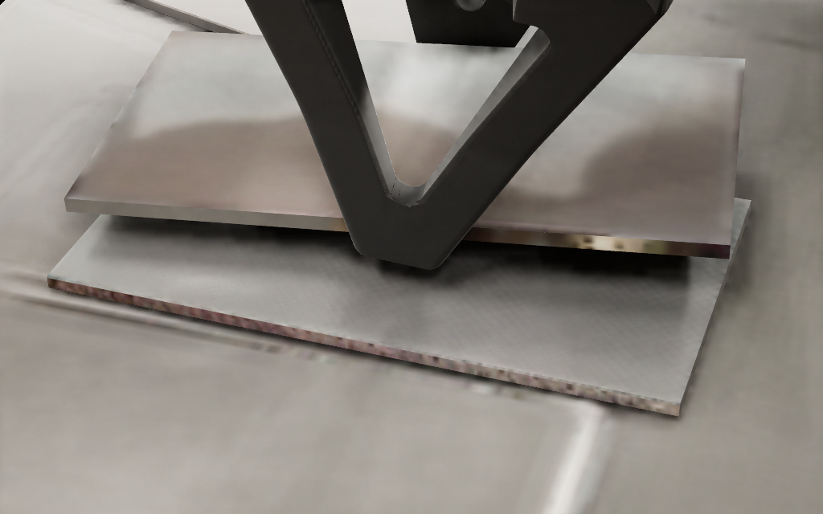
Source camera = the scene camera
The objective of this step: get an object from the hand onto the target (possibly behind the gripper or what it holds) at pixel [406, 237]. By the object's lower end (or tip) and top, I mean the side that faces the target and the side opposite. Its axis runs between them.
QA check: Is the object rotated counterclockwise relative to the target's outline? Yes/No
Yes
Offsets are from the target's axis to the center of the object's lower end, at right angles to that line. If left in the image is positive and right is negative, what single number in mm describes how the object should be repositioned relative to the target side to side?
+3 mm
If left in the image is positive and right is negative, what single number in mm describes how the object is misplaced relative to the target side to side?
-3 mm
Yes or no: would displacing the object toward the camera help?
Yes
